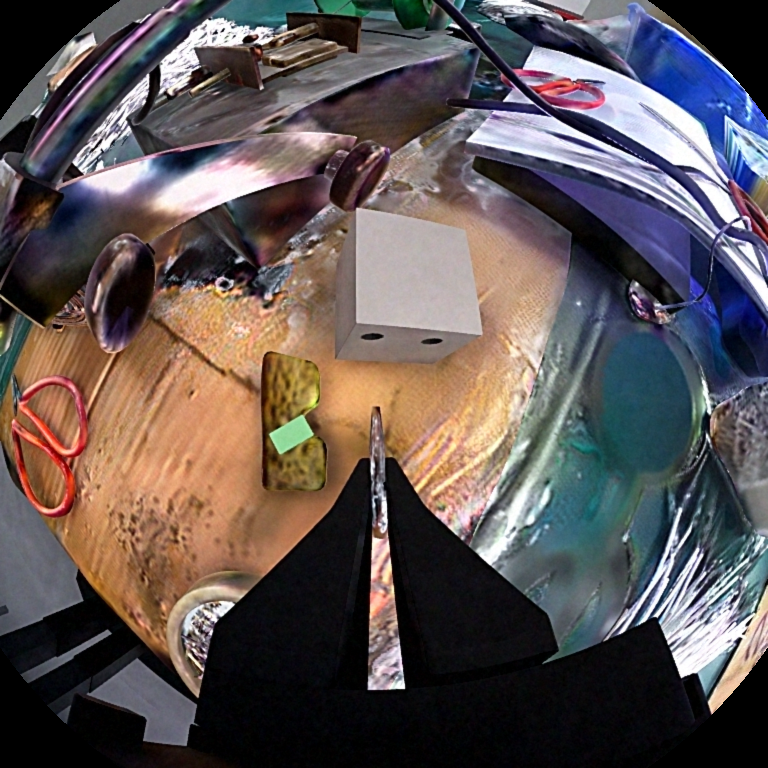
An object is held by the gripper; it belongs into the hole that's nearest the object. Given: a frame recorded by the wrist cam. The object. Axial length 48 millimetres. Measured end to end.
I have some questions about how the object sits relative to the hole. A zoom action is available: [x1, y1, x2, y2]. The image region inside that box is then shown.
[320, 320, 530, 530]
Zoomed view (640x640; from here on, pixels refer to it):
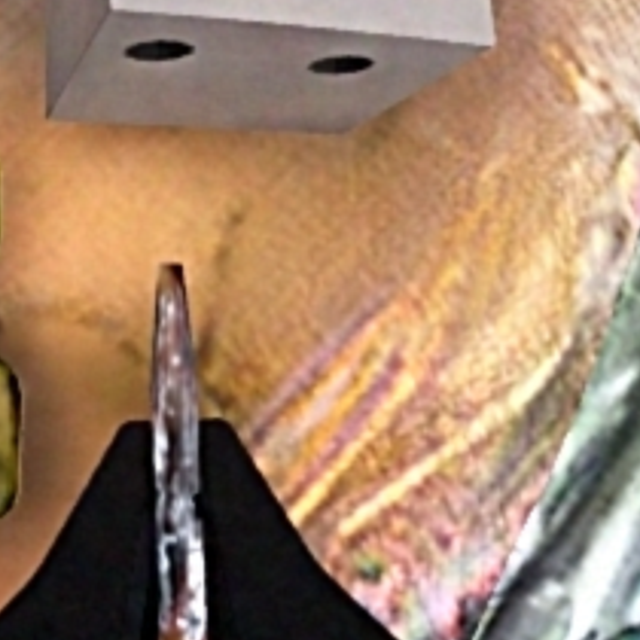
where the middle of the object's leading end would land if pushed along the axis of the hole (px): (163, 59)
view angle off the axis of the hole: 70°
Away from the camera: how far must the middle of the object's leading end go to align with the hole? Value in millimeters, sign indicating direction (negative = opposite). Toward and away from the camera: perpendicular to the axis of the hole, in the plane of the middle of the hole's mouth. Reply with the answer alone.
-2.8
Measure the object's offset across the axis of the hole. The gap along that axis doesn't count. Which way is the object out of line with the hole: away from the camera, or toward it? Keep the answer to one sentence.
It is out of line away from the camera.
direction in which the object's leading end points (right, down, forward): [-0.03, -1.00, -0.04]
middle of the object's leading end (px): (170, 262)
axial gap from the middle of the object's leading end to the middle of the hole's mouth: 23.3 mm
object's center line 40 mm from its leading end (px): (180, 599)
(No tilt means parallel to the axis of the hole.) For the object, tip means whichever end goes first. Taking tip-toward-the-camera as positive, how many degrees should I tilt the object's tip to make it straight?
-14 degrees
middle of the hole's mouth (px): (159, 51)
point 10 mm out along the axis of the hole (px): (161, 137)
